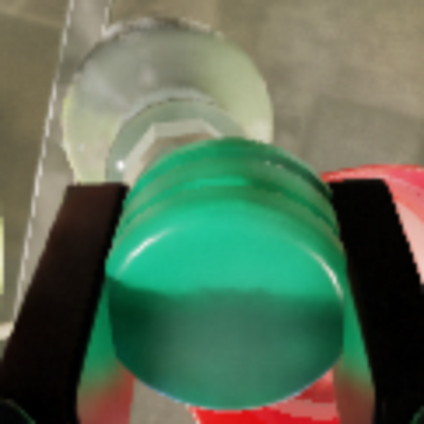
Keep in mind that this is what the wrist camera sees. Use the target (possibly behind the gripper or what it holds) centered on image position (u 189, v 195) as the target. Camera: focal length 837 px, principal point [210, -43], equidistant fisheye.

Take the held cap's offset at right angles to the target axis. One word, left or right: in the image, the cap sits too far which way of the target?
right
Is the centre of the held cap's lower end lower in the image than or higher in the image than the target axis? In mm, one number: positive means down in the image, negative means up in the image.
-3.1
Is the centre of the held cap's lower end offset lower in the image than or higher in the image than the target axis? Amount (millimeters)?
higher, 3.1 mm
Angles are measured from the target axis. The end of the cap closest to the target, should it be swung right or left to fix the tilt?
It should be swung left.
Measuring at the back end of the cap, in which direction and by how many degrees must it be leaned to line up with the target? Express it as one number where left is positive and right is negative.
-8°
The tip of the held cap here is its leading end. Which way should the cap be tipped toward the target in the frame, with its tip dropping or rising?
dropping
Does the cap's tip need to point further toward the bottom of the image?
Yes
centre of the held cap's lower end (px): [230, 238]
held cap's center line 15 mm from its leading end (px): [227, 313]
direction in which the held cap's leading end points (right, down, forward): [0.04, -0.18, 0.98]
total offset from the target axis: 3.8 mm
